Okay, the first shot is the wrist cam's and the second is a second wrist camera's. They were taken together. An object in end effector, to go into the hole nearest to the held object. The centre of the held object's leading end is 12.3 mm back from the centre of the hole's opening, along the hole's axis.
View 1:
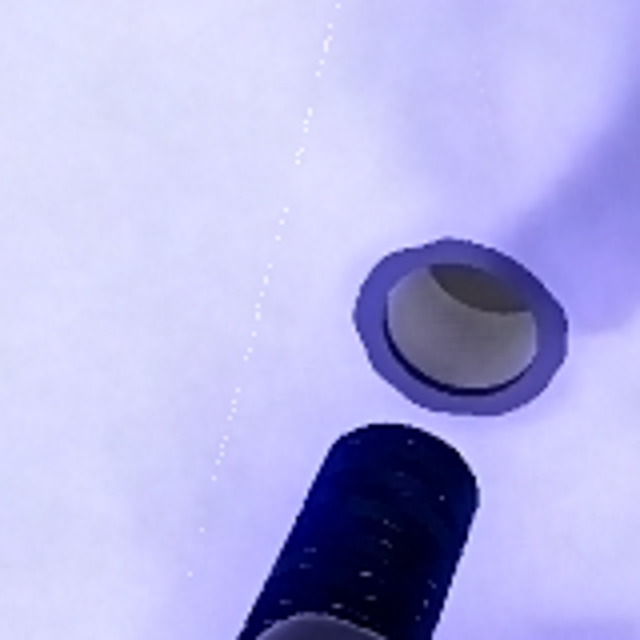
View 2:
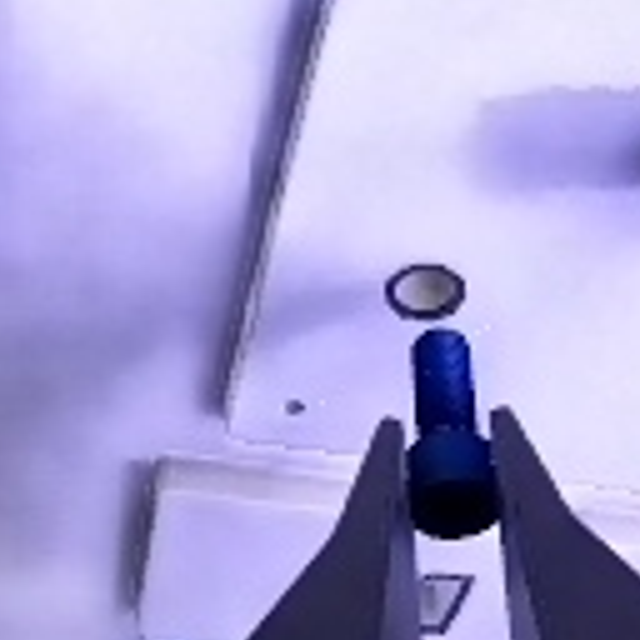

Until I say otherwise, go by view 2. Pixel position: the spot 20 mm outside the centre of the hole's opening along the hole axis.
x=434, y=395

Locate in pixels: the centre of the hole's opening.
x=425, y=293

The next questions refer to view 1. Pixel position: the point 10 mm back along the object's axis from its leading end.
x=347, y=607

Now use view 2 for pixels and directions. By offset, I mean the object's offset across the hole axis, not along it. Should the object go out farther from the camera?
Yes

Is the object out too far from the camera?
No

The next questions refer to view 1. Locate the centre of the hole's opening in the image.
x=458, y=331

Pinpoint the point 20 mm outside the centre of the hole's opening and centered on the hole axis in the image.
x=362, y=547

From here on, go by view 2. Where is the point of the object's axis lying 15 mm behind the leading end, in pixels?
x=448, y=429

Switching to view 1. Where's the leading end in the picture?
x=401, y=482

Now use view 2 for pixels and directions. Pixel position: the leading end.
x=440, y=347

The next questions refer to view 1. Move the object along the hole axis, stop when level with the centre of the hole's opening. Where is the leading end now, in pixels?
x=456, y=356

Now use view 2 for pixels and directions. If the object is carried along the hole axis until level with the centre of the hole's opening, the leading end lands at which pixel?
x=434, y=286

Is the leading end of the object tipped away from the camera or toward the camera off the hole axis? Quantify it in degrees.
1 degree away

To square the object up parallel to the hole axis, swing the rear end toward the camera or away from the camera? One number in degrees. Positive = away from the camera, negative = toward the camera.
1

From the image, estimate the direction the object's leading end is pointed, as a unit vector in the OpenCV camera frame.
[-0.05, -0.77, 0.64]

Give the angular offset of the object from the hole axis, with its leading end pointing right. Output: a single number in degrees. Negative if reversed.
-1
